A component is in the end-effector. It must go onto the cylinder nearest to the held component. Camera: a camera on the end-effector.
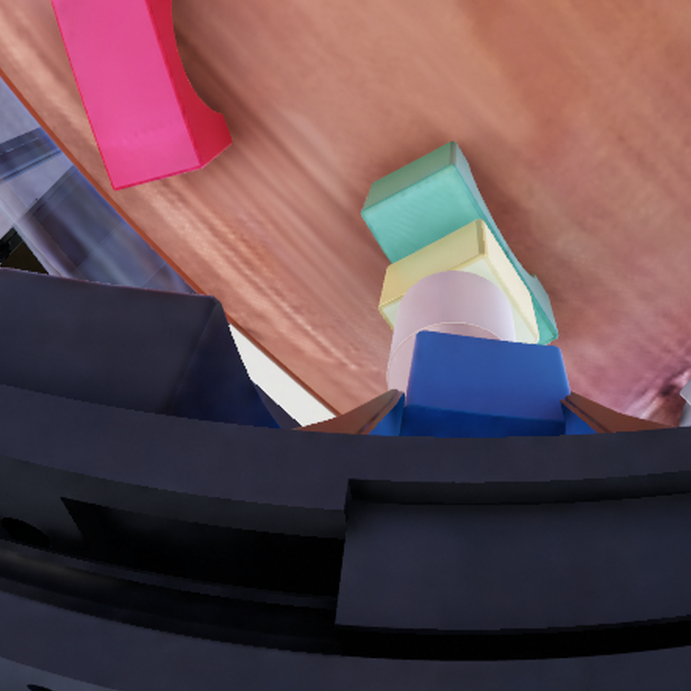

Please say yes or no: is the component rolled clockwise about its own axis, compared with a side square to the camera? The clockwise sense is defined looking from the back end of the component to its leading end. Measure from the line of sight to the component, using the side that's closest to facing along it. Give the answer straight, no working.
Yes

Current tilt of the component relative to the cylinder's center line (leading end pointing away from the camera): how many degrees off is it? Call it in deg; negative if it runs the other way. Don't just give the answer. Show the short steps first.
If it were straight, the component would be seen about 31° from end-on
It's seen about 32° from end-on
Its back end leans 32 - 31 = 1° farther from the camera, so its leading end points closer to the camera
So: -1

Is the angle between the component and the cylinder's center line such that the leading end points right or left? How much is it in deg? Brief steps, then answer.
Leading end at [478, 397]
10 mm back along its center line: [479, 423]
If it were straight, that would be at [479, 423]
The difference has a component of 0.5 px left
At about 5.24 px/mm, that's 0.5 / 5.24 = 0.1 mm
Its back end leans asin(0.1 / 10) = 1° that way, so its leading end points right
So: Right, 1°

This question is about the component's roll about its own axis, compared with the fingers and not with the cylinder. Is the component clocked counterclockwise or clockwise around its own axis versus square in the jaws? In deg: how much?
Clockwise, 9°

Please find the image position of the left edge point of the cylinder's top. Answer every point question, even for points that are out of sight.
[386, 380]

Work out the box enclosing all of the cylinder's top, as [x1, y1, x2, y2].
[386, 322, 521, 433]

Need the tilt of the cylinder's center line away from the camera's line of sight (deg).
30°

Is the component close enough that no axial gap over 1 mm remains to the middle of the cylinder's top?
No

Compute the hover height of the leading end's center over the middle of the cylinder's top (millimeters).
8.1 mm

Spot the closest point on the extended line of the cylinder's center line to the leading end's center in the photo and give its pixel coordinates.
[453, 399]

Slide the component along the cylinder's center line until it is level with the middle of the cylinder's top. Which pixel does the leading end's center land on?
[477, 378]
